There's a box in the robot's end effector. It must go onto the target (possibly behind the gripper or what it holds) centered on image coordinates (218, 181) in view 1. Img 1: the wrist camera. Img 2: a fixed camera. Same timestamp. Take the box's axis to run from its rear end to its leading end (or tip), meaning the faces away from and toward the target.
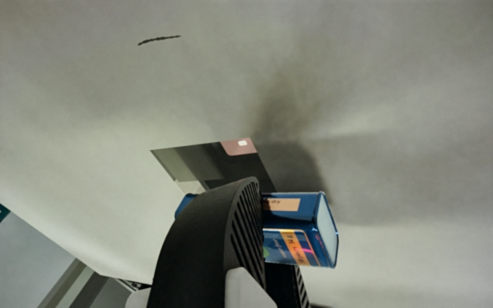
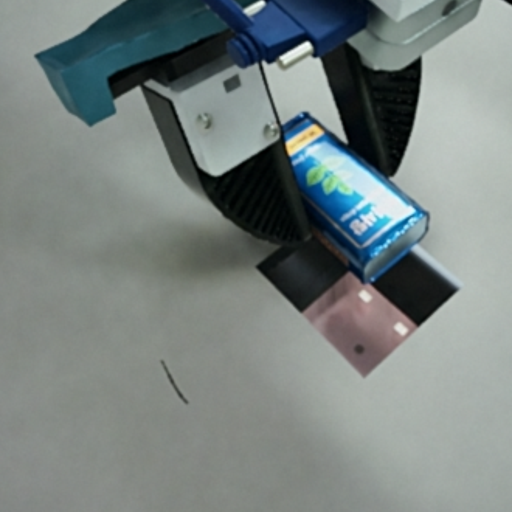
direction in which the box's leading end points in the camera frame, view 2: [-0.03, 0.62, 0.78]
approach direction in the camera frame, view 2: [-0.03, 0.63, 0.78]

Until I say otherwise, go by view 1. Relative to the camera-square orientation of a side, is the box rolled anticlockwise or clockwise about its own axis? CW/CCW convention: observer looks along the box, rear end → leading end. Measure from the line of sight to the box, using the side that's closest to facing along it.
anticlockwise

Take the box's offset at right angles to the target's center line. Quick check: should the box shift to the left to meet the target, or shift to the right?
It should shift to the left.

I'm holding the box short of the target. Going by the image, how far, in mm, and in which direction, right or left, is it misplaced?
29 mm, right
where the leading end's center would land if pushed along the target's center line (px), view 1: [266, 193]
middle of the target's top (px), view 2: [359, 276]
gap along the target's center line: 13 mm
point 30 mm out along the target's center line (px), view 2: [359, 239]

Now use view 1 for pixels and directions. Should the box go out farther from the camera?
Yes

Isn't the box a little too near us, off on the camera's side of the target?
Yes
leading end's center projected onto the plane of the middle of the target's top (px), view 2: [335, 222]
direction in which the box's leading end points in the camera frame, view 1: [0.32, -0.67, 0.67]
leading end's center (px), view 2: [334, 206]
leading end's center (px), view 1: [260, 211]
